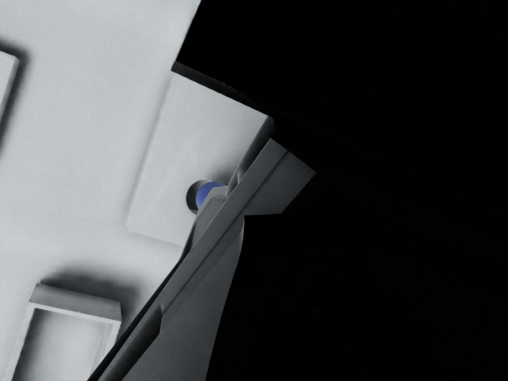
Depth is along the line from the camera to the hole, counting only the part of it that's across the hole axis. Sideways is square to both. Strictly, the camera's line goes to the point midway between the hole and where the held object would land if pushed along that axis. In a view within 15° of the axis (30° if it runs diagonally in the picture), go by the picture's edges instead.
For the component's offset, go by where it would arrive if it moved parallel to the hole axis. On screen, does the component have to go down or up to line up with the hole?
Down
